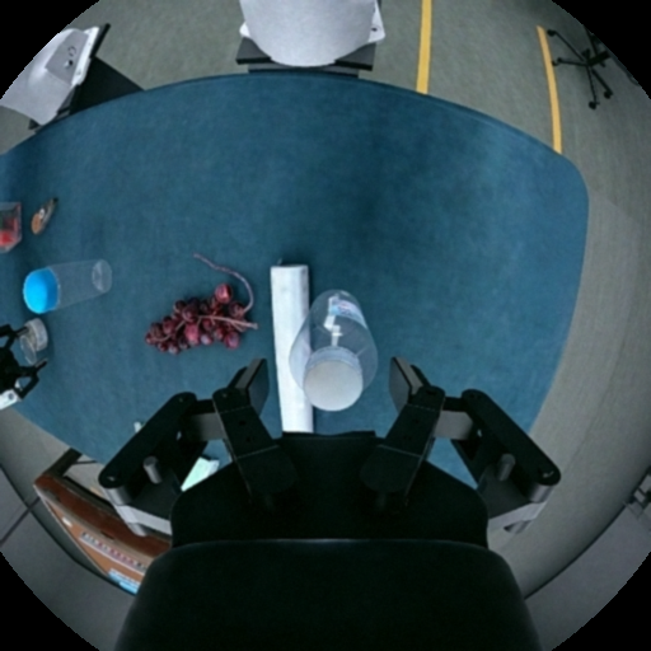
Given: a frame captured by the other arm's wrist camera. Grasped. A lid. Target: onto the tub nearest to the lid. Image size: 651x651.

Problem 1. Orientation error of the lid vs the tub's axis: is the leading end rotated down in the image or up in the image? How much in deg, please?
up, 6 deg

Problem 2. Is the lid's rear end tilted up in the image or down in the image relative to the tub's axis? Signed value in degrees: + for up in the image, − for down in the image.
-6

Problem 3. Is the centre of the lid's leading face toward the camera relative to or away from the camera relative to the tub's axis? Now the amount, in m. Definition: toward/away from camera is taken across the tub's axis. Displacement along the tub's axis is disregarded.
Unclear from this view: probably between 0.017 m toward and 0.011 m away. I'd look again from closer, or from another side.

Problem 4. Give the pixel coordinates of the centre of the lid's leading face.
(32,347)

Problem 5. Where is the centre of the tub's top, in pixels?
(29,337)

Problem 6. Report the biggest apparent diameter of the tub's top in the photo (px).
28 px

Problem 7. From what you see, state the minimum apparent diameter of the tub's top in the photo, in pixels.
10 px

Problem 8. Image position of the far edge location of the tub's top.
(24,340)

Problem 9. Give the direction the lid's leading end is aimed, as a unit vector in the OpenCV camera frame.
[0.03, -0.38, 0.92]

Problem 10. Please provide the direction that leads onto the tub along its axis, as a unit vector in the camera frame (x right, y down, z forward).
[0.01, -0.28, 0.96]

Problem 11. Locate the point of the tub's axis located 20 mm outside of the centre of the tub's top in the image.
(21,341)

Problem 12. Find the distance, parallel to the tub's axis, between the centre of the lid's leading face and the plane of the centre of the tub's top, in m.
Hard to tell from this far: about 0.000 to 0.015 m. A closer look would help.

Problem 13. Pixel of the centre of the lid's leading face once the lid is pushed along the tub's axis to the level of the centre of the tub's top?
(34,346)

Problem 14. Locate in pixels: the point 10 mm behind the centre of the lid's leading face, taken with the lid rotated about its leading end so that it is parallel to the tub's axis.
(28,349)
